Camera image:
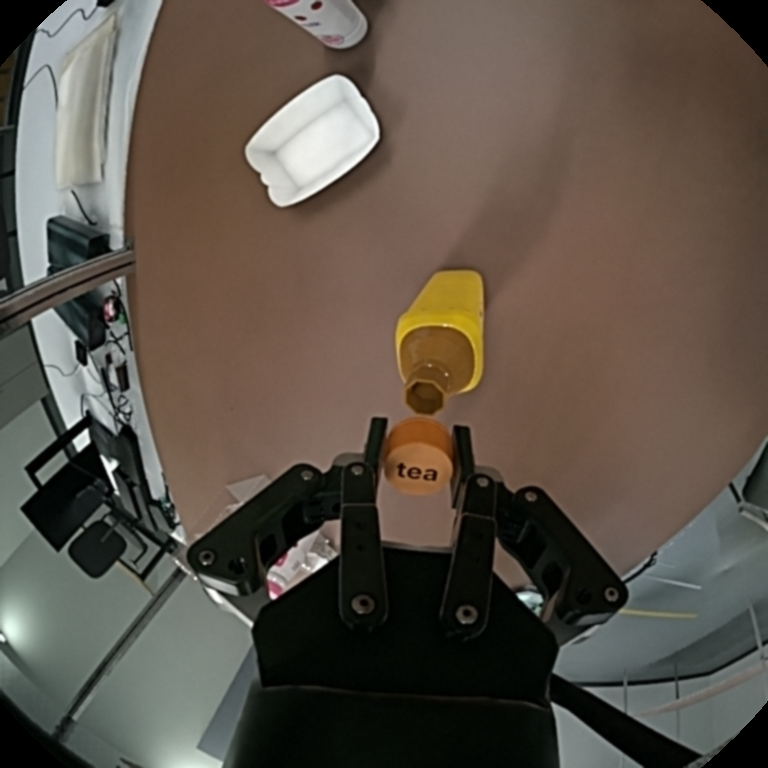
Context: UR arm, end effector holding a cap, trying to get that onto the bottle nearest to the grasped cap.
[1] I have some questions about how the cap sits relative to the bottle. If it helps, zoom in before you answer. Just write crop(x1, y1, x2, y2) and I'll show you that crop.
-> crop(320, 340, 480, 500)
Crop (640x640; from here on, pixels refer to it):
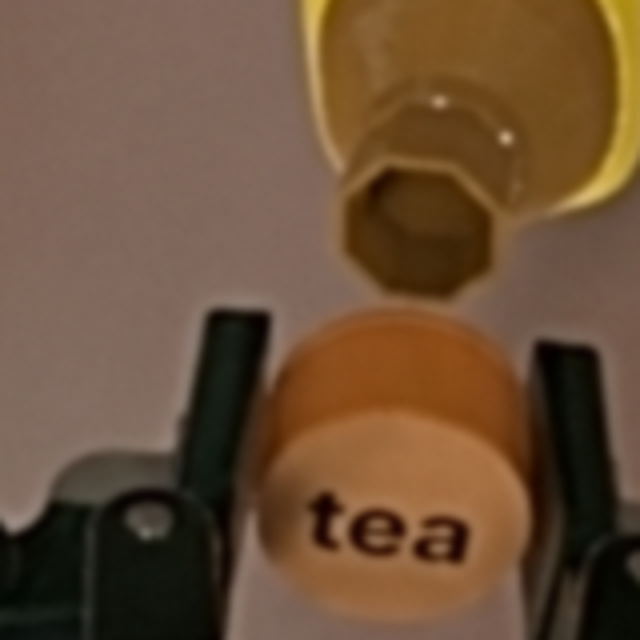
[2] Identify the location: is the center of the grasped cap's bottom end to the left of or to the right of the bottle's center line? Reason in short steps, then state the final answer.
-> Leading end at (397, 410), bottle at (418, 233)
Gap along the axis ≈ 35.7 mm
Pushed straight on, it lands at (446, 251)
Its miss has a component of 31.9 px right
Scale that way ≈ 7.06 px/mm
Offset = 31.9 / 7.06 = 4.5 mm
Final answer: Right
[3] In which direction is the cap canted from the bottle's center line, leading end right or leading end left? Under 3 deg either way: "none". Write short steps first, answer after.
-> Leading end at (397, 410)
20 mm back along its center line: (391, 521)
If it were straight, that would be at (361, 524)
The difference has a component of 27.4 px right
At about 9.12 px/mm, that's 27.4 / 9.12 = 3.0 mm
Its back end leans asin(3.0 / 20) = 9° that way, so its leading end points left
Final answer: Left
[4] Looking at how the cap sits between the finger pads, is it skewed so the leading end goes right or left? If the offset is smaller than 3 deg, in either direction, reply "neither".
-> neither
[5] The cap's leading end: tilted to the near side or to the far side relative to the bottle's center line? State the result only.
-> Far side
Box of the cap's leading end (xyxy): [269, 303, 526, 507]
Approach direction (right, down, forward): [0.28, -0.49, 0.83]
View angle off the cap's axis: 37 deg
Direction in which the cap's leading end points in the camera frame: [0.11, -0.46, 0.88]
